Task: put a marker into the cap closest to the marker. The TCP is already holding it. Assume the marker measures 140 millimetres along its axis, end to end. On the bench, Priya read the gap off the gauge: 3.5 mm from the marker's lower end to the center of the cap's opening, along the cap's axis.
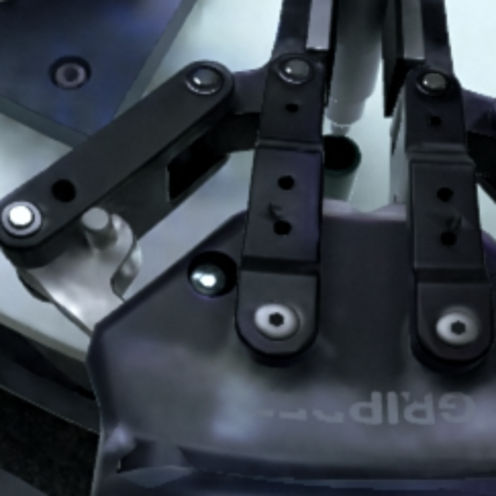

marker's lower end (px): x=338, y=133
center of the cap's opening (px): x=335, y=153
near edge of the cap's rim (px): x=332, y=170
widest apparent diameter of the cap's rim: 42 px
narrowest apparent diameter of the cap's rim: 34 px
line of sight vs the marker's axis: 34°
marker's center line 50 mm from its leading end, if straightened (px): x=356, y=39
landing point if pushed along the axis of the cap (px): x=337, y=139
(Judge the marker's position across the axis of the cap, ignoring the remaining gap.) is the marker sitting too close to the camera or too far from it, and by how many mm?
too far from the camera, 6.1 mm
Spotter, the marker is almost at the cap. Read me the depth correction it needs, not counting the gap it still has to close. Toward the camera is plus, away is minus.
+6.1 mm
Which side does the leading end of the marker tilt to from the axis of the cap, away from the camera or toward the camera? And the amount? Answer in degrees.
0°
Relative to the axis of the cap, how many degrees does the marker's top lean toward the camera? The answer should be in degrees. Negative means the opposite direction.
0
